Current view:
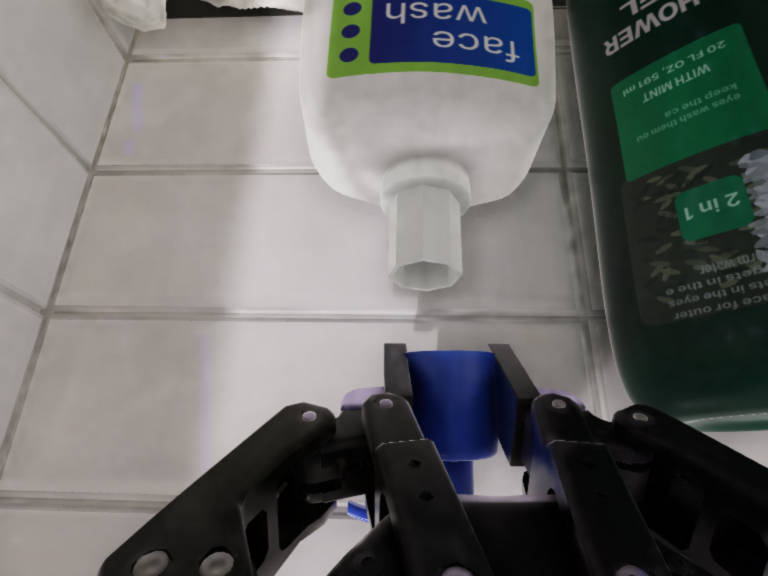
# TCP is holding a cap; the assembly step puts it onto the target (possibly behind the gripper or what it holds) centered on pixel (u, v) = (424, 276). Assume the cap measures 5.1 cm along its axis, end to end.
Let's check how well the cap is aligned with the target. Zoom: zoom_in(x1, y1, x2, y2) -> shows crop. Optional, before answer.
zoom_in(340, 200, 640, 500)
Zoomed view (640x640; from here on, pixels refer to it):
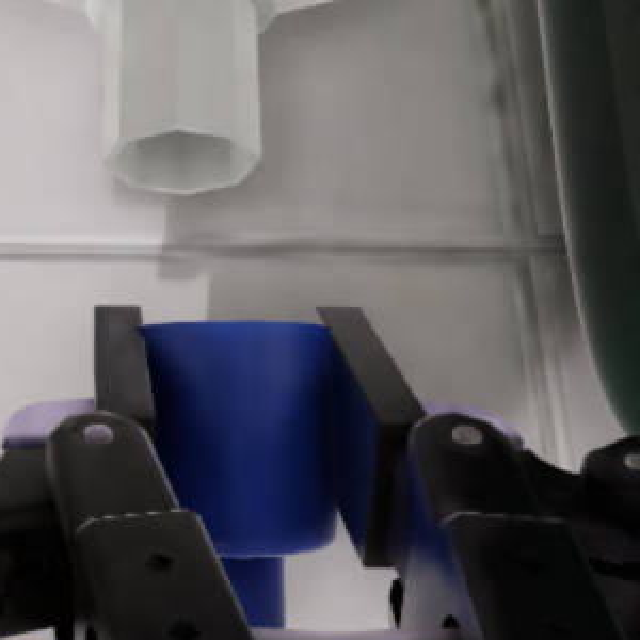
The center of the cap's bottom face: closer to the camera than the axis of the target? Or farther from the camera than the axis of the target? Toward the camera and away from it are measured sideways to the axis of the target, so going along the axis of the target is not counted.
farther
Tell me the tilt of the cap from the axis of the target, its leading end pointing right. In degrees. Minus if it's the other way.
-0.2
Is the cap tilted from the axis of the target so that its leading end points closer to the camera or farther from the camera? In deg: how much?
closer, 13.4 degrees
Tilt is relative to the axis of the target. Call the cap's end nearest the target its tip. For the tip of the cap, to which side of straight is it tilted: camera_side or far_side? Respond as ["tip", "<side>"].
["tip", "camera_side"]
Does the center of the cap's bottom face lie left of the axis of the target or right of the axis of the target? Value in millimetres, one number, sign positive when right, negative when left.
7
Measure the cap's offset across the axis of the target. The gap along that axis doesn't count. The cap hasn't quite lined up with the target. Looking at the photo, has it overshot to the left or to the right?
It has overshot to the right.
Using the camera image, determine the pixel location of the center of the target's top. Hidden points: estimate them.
[181, 162]
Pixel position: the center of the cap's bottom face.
[230, 328]
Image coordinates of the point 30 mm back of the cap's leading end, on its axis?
[234, 536]
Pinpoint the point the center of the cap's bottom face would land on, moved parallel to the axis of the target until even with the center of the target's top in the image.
[226, 169]
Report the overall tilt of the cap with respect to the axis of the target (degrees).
13.4 degrees
